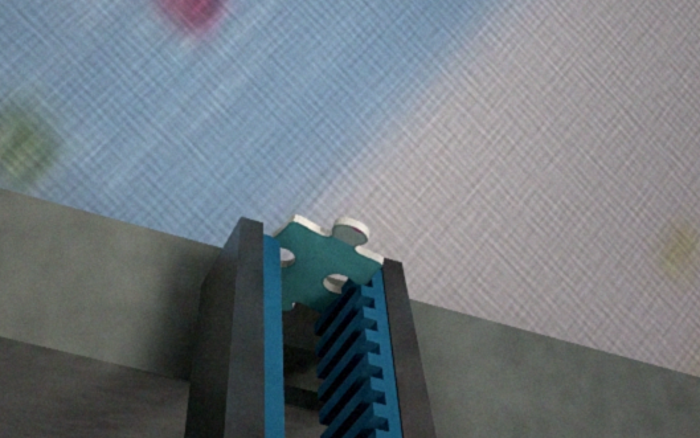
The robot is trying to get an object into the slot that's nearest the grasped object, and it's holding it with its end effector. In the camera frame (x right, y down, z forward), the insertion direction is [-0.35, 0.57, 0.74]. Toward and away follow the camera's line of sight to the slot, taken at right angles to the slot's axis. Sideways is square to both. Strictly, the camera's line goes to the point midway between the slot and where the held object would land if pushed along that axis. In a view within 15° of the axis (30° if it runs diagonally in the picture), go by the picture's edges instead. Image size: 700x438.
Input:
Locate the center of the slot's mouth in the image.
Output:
(340, 377)

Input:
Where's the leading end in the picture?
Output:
(273, 303)

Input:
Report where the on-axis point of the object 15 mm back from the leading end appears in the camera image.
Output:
(312, 265)

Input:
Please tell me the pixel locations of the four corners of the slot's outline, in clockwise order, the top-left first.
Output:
(280, 343), (399, 373), (400, 412), (278, 382)

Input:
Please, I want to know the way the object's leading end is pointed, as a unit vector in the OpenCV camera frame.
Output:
[-0.36, 0.51, 0.78]

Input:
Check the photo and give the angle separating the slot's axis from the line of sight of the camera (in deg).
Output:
35°

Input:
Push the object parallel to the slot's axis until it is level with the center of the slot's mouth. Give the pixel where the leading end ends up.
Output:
(265, 313)

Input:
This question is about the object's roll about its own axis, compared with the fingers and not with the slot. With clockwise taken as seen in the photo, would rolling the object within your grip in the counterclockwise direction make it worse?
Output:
No

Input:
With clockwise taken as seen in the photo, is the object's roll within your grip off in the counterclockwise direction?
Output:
No

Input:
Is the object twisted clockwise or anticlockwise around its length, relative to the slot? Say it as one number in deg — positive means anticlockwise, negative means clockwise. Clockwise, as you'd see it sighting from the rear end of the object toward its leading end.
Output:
-12

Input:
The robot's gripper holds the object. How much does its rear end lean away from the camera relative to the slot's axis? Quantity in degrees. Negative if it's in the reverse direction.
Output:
-2

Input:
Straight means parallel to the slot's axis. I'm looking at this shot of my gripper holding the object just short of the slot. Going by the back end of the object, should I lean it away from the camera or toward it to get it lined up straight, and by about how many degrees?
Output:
Away from the camera, 2°

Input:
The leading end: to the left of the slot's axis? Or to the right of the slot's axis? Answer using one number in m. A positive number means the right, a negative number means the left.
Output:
-0.0159

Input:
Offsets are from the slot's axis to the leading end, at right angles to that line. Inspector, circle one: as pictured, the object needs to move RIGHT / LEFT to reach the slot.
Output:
Right

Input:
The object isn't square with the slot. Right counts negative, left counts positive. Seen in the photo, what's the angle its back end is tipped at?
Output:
-3°

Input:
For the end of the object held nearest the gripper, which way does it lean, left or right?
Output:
right
